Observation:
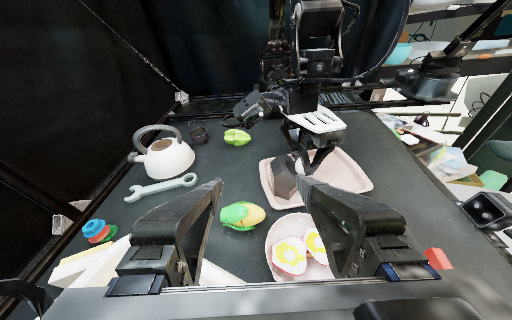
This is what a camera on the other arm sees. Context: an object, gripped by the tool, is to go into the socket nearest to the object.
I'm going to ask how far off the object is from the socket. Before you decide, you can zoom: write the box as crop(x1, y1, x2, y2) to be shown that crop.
crop(230, 110, 330, 210)
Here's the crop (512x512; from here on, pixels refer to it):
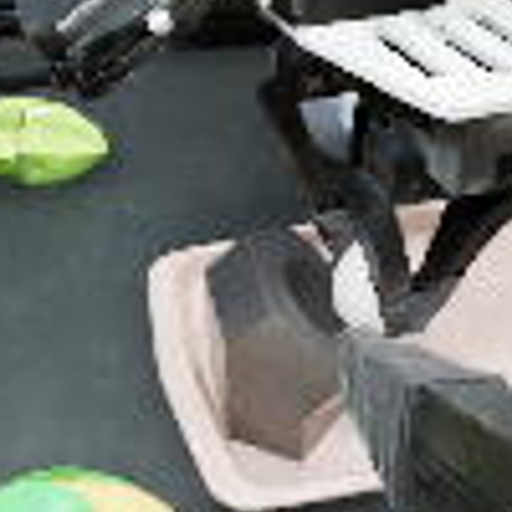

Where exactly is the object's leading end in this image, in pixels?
[342, 317]

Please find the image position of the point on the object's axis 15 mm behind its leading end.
[373, 293]

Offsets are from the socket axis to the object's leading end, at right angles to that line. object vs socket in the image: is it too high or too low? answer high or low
low

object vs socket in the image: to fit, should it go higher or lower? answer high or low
high

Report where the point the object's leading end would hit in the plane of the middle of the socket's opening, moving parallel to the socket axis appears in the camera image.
[334, 323]

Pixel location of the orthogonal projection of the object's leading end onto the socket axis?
[329, 294]

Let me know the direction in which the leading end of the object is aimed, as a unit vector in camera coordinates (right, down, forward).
[-0.71, 0.62, 0.33]

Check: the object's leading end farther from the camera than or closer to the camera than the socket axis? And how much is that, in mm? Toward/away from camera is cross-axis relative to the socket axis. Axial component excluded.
Hard to tell from this view: somewhere between 18.0 mm closer and 2.0 mm farther. I'd look again from closer, or from another side.

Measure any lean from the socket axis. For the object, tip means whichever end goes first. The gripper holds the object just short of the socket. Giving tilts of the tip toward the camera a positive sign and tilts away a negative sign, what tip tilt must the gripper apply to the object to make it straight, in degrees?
-12°

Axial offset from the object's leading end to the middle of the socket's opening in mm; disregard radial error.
4.1 mm

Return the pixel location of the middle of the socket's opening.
[321, 299]
